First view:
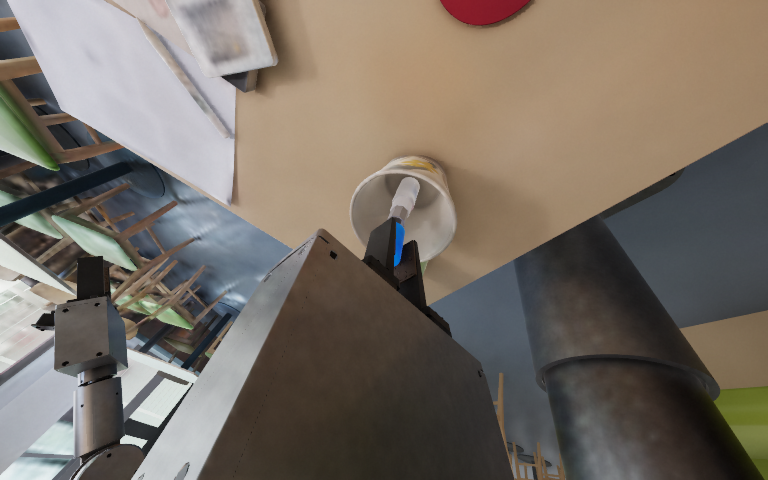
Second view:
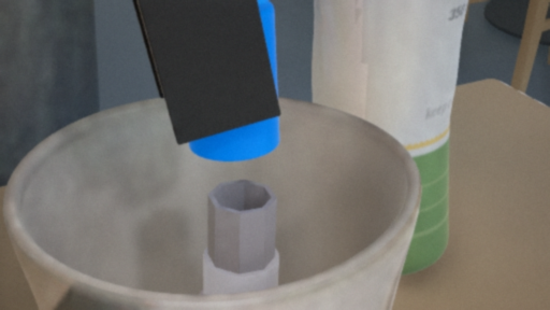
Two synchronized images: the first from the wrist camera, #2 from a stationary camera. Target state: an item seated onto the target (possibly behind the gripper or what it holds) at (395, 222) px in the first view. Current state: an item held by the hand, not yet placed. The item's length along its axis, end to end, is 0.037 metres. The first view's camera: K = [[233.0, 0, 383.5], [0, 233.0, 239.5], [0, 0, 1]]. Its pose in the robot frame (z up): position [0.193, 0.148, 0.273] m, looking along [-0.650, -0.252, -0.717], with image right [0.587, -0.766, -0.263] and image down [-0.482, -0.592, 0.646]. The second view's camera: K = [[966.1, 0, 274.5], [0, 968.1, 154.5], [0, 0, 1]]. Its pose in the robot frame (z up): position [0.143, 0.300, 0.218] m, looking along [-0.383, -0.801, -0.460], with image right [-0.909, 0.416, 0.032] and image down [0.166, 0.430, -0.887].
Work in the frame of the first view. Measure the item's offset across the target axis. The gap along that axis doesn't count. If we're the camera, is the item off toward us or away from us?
toward us
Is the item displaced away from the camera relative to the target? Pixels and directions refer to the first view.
No
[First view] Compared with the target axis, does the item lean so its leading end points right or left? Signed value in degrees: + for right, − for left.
-5
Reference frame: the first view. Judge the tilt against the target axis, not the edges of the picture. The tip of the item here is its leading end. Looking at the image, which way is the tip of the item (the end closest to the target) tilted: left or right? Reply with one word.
left
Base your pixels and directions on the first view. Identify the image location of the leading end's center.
[392, 231]
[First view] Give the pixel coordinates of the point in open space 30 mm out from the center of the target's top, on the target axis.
[388, 241]
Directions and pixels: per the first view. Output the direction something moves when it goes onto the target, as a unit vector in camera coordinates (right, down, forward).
[0.26, -0.65, 0.72]
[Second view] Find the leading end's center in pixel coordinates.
[234, 142]
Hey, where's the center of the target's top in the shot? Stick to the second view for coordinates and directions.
[242, 196]
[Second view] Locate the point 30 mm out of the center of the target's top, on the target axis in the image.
[244, 95]
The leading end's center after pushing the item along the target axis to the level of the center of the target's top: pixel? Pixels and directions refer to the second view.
[233, 199]
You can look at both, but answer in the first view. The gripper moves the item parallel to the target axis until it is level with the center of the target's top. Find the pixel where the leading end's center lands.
[396, 220]
